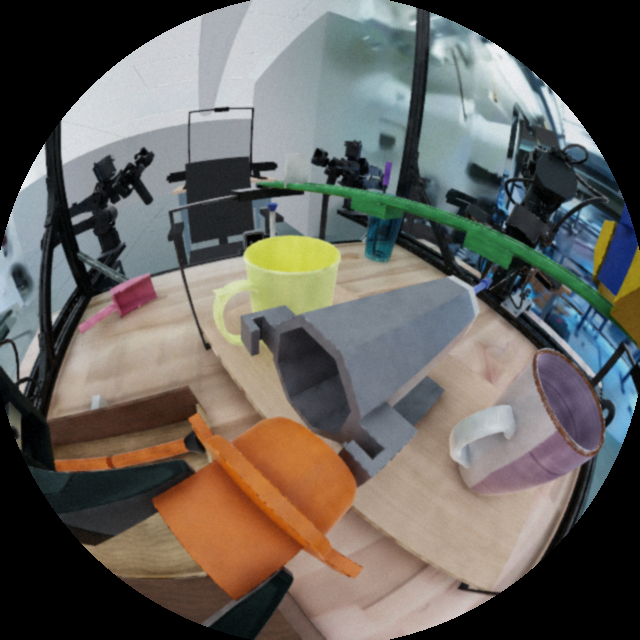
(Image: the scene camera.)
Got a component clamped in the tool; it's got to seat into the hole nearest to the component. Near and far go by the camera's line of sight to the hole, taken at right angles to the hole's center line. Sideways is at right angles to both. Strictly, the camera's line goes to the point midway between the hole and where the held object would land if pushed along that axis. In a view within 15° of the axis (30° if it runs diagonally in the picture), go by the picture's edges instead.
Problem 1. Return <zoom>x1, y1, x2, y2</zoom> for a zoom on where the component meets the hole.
<zoom>90, 270, 460, 640</zoom>
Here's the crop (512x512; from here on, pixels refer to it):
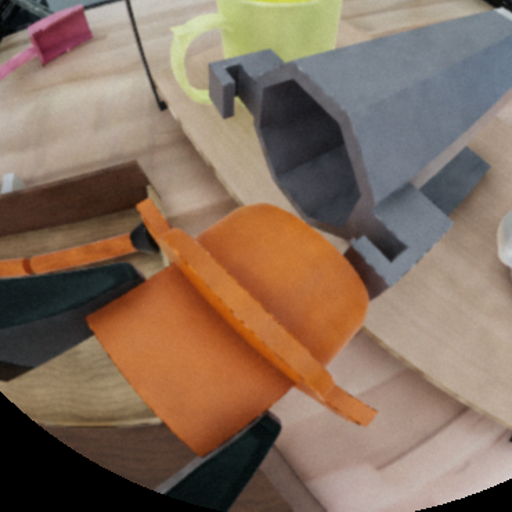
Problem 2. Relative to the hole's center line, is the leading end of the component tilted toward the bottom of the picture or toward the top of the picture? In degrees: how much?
Up, 10°
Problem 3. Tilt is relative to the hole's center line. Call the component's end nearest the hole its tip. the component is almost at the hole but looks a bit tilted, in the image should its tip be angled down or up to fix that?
its tip should be angled down.
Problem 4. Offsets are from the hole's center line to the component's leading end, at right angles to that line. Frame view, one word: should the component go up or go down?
up
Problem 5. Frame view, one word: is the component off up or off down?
down
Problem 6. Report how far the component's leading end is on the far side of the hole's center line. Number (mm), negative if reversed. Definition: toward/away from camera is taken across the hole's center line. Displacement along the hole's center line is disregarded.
-1.9
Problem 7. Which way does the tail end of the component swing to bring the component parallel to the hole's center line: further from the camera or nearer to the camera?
Further
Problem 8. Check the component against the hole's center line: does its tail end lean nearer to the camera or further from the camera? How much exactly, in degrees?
Nearer, 5°
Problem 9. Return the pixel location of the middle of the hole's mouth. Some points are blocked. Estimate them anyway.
x=300, y=157
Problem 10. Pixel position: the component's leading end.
x=302, y=264
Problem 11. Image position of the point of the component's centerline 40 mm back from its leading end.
x=162, y=375
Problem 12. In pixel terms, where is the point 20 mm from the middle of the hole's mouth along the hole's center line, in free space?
x=232, y=187
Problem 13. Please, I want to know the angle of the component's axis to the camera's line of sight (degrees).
69°
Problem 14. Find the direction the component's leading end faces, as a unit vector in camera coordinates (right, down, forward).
[0.63, -0.32, 0.71]
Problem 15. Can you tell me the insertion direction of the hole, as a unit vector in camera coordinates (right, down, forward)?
[0.77, -0.23, 0.60]
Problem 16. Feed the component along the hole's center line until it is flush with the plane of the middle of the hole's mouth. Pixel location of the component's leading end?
x=350, y=232
